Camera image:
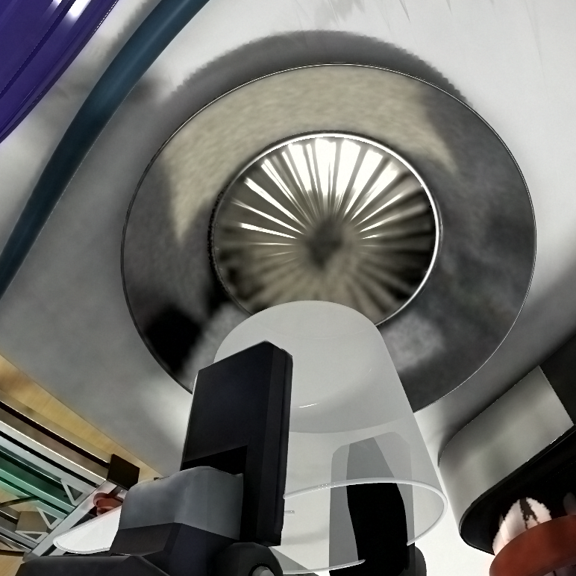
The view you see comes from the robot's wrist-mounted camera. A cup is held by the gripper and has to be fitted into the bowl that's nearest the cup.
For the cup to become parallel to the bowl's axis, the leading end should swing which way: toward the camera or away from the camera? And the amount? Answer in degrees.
away, 10 degrees

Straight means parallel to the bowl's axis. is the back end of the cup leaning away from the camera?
yes

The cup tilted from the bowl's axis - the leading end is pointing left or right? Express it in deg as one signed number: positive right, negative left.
-3

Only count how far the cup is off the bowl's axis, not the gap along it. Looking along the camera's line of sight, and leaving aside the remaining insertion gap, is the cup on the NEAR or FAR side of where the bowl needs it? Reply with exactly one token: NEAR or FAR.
FAR

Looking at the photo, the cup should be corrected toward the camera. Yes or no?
Yes

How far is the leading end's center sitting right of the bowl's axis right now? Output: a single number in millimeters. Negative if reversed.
-15

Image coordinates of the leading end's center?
[298, 360]

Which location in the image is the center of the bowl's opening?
[338, 284]

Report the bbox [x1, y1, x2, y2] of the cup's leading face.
[214, 296, 379, 409]

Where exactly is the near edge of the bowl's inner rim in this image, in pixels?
[300, 69]

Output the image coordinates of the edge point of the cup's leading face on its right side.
[379, 342]

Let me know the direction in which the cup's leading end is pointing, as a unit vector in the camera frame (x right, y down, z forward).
[-0.14, -0.79, 0.60]

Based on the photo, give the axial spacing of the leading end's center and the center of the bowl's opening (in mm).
32 mm

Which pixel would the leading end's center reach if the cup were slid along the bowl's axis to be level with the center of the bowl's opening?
[291, 295]

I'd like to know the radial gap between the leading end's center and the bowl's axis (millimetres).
15 mm
